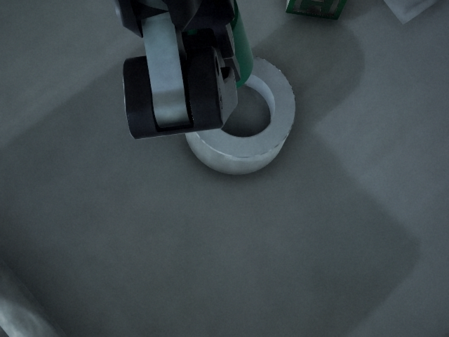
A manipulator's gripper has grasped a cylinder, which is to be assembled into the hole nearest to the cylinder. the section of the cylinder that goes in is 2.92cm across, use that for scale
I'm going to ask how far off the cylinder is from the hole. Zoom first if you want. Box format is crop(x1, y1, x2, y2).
crop(110, 0, 330, 220)
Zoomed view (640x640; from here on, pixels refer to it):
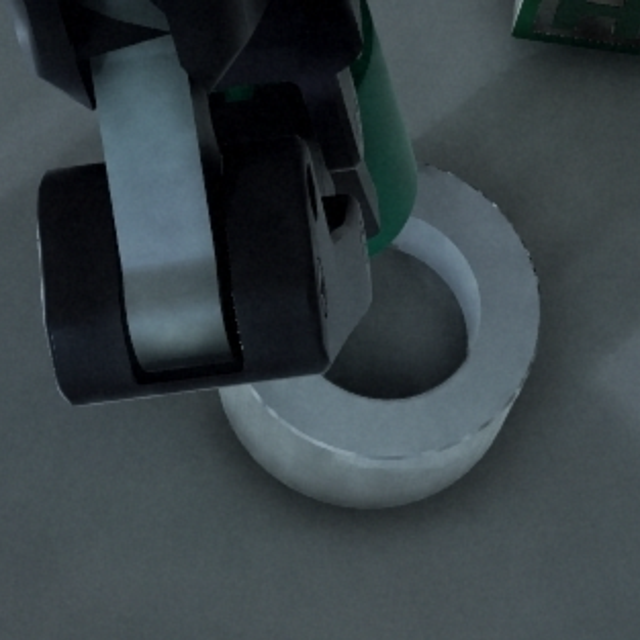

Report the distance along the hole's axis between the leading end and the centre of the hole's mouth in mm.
21.3 mm

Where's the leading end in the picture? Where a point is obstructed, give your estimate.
[329, 183]

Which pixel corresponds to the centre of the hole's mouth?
[383, 304]

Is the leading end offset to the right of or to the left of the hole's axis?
Left

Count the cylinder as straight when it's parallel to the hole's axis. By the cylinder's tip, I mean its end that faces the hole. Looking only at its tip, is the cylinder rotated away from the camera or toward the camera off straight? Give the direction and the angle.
Away from the camera, 6.4°

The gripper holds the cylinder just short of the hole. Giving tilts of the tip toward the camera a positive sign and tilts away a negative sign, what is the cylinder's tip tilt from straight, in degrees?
-6.4°

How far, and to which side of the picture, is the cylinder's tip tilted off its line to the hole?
11.9° to the right

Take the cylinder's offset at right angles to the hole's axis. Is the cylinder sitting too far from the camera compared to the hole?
Yes

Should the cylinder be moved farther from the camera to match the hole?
No

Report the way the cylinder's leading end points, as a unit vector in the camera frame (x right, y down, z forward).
[0.15, 0.20, 0.97]

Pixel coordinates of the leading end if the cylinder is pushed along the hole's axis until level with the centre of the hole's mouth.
[319, 233]
